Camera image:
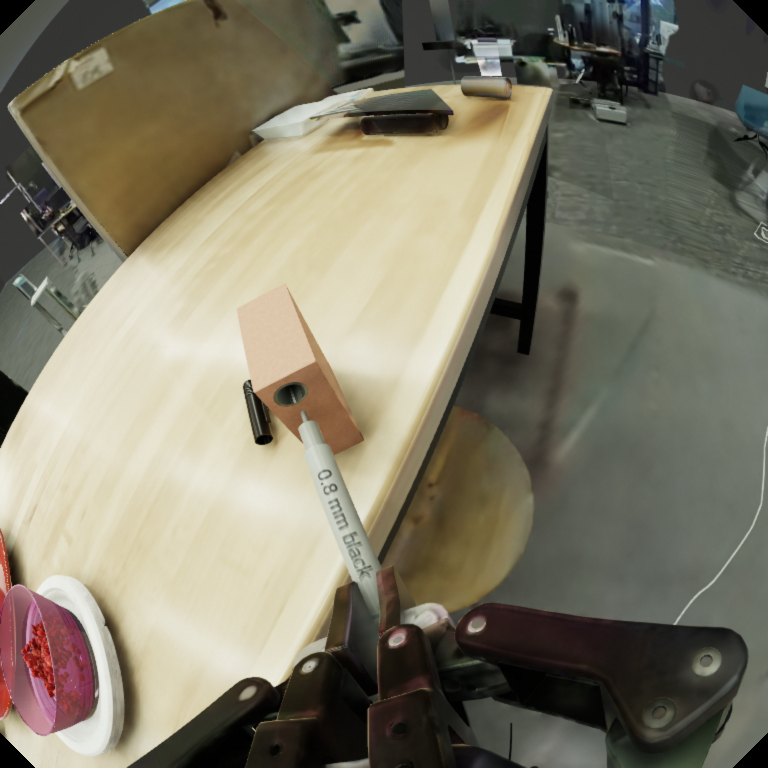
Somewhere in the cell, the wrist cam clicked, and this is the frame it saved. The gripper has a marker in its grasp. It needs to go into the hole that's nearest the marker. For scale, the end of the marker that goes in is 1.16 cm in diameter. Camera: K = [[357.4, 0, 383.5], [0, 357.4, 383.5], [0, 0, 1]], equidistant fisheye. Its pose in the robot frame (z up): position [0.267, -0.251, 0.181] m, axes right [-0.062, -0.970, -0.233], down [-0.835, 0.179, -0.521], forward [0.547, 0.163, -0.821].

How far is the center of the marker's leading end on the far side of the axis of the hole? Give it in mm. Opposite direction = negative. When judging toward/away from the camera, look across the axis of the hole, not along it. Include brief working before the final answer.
Leading end at [302, 411], hole at [291, 394]
Gap along the axis ≈ 3.2 mm
Pushed straight in, it lands at [300, 405]
Its miss has a component of 13.4 px to the far side
Scale that way ≈ 1.42 px/mm
Offset = 13.4 / 1.42 = 9.4 mm
So: 9.4
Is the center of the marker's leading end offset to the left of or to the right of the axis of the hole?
Right
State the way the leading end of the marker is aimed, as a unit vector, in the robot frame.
[0.94, 0.34, 0.07]
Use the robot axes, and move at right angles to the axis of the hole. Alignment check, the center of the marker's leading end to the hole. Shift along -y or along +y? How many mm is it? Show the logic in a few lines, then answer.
Move right ≈ -2.5 mm, along [0.34, -0.91, -0.25]
Move to the far side ≈ -9.4 mm, along [-0.09, 0.23, -0.97]
y: -2.5 × -0.91 + -9.4 × 0.23 = 0.1 mm
So: +y, 0.1 mm
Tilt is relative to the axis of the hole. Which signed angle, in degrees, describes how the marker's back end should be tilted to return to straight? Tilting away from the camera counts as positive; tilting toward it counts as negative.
-4°
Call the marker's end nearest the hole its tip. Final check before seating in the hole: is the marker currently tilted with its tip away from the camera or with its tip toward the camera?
It is tilted with its tip 4° toward the camera.
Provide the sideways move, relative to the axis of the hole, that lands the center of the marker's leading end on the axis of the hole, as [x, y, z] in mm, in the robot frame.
[0.0, 0.1, 9.7]
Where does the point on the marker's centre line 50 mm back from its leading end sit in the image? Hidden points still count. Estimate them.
[342, 515]
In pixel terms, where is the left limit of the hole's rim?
[277, 399]
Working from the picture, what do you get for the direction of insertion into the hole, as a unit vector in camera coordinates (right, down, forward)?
[-0.40, -0.72, 0.57]
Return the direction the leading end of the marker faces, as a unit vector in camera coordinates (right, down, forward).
[-0.40, -0.76, 0.51]
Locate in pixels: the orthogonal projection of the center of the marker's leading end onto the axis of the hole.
[292, 400]
